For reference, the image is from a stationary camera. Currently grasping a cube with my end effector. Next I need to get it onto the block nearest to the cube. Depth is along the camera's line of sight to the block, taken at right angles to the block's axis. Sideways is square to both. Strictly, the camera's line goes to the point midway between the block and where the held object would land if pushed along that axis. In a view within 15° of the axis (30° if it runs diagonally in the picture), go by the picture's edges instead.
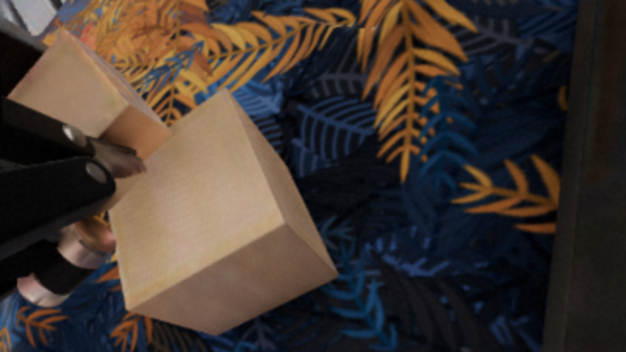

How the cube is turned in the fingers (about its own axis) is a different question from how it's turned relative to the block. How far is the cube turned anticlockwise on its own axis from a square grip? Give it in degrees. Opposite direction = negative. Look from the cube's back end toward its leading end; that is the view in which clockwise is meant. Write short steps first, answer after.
Across its leading end, its midline runs from [86, 164] to [146, 102]
Square in the fingers, that would run from [85, 163] to [147, 103]
So it's rolled about 2° anticlockwise
Answer: +2
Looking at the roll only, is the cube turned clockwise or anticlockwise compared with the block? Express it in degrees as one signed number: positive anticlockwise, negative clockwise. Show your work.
Across its leading end, its midline runs from [86, 164] to [146, 102]
Matched to the block, that would run from [81, 156] to [151, 110]
So it's rolled about 14° anticlockwise
Answer: +14
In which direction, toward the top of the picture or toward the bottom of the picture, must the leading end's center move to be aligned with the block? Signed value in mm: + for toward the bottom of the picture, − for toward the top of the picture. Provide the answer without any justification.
+3.9
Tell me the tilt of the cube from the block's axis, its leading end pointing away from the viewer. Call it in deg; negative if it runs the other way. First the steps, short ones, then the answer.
If it were straight, the cube would be seen about 56° from end-on
It's seen about 33° from end-on
Its back end leans 56 - 33 = 23° toward the viewer, so its leading end points away from the viewer
Answer: +23
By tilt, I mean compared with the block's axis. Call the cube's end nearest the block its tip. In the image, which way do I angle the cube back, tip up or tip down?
Tip down
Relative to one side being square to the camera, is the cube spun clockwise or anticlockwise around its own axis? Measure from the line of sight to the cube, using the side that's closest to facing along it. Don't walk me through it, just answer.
clockwise
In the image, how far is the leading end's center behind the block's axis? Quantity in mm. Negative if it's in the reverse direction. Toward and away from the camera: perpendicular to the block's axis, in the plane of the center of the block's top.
+25.1
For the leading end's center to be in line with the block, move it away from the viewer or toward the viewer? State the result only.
toward
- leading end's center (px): [115, 133]
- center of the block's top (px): [177, 194]
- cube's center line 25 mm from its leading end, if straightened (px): [55, 87]
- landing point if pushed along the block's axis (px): [144, 156]
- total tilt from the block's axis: 24°
